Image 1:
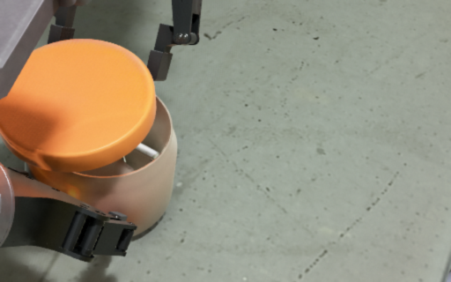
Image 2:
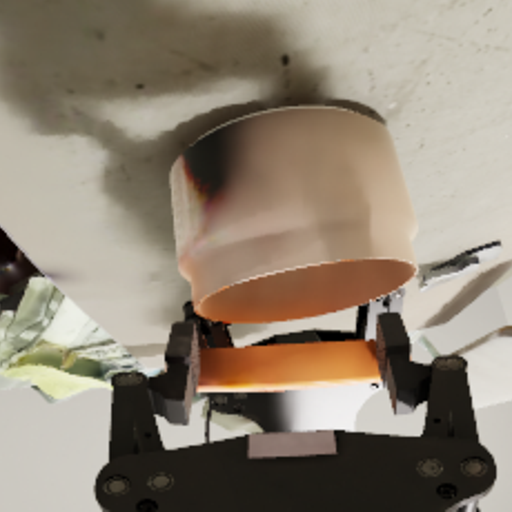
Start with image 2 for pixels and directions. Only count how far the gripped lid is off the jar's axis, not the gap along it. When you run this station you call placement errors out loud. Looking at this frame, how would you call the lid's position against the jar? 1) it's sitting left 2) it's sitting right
1
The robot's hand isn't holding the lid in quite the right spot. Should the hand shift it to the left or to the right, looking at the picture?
It should shift it to the right.
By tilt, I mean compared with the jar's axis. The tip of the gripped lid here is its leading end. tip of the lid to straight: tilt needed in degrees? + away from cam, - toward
+5°
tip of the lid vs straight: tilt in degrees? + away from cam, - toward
-5°
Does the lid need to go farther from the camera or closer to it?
Closer to the camera, by 12 mm.
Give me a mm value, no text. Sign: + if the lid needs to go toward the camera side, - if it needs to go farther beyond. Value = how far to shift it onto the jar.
12
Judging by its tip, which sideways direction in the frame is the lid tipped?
Right
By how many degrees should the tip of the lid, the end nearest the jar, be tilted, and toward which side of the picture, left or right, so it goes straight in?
6° to the left
